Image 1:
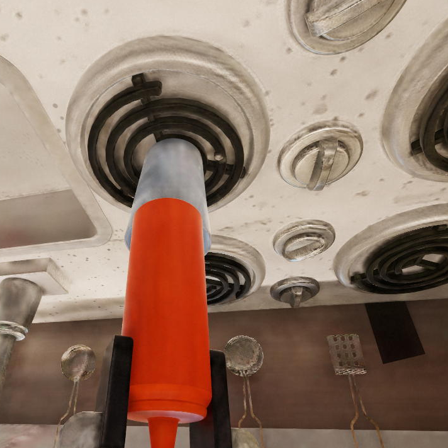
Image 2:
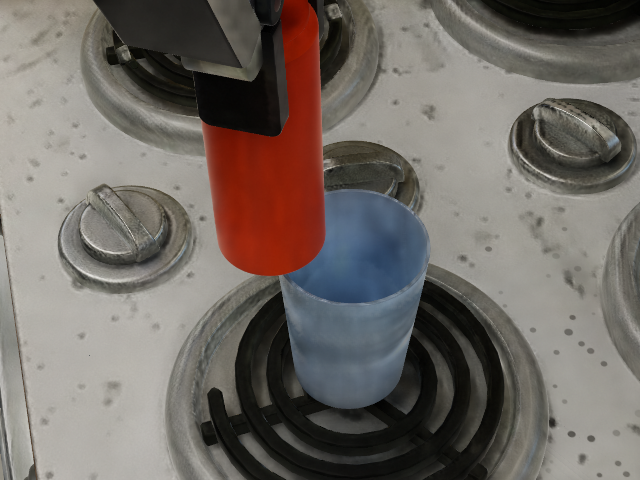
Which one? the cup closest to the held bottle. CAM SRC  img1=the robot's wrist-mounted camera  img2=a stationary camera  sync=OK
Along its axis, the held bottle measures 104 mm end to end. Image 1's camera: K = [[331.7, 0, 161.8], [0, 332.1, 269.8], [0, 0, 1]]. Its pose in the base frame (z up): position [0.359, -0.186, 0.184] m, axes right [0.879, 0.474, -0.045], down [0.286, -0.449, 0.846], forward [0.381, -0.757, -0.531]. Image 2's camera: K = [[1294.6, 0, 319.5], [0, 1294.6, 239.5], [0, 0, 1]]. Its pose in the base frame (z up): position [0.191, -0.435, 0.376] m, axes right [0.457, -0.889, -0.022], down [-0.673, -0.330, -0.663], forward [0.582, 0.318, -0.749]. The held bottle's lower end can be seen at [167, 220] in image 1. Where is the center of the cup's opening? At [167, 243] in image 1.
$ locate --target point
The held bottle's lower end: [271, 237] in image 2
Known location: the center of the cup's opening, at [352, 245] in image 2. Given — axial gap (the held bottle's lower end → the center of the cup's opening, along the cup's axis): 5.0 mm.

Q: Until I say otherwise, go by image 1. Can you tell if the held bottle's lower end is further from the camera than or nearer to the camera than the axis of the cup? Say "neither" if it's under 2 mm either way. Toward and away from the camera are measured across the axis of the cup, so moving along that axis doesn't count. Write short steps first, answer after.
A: Image 1: leading end at [167, 220], cup at [167, 243]
Image 2: leading end at [271, 237], cup at [352, 245]
Let g be the gap along the axis, d the offset away from image 1's camera, and s the offset to the right in image 1
s ≈ -0.6 mm
In image 1 it looks -10.8 mm out along the axis: 0.8 g + 0.6 d = -10.8
In image 2 it looks -24.8 mm across the axis (right is positive): 1.0 d - 0.02 s = -24.8
Solving: g = 5.1 mm, d = -24.8 mm
=> Nearer

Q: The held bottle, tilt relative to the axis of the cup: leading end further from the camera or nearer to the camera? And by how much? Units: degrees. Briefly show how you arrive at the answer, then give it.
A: Leading end at [167, 220]
50 mm back along its center line: [165, 315]
If it were straight, that would be at [163, 316]
The difference has a component of 0.5 px nearer to the camera
At about 1.03 px/mm, that's 0.5 / 1.03 = 0.5 mm
Its tail end leans asin(0.5 / 50) = 1° that way, so its leading end points further from the camera
=> Further, 1 deg

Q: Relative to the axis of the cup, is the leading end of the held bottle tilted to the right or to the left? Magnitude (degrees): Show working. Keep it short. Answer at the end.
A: Leading end at [167, 220]
50 mm back along its center line: [165, 315]
If it were straight, that would be at [163, 316]
The difference has a component of 2.4 px to the right
At about 2.49 px/mm, that's 2.4 / 2.49 = 1.0 mm
Its tail end leans asin(1.0 / 50) = 1° that way, so its leading end points to the left
=> Left, 1 deg
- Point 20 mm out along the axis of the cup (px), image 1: [166, 274]
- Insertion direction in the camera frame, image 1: [0.04, -0.85, 0.53]
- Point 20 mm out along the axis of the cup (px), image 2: [352, 201]
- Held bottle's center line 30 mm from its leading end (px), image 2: [265, 167]
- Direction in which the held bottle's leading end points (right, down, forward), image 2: [0.03, 0.68, 0.74]
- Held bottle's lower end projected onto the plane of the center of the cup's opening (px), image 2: [272, 248]
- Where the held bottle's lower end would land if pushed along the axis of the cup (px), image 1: [168, 212]

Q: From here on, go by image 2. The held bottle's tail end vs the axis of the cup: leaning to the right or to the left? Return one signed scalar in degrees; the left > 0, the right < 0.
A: 0
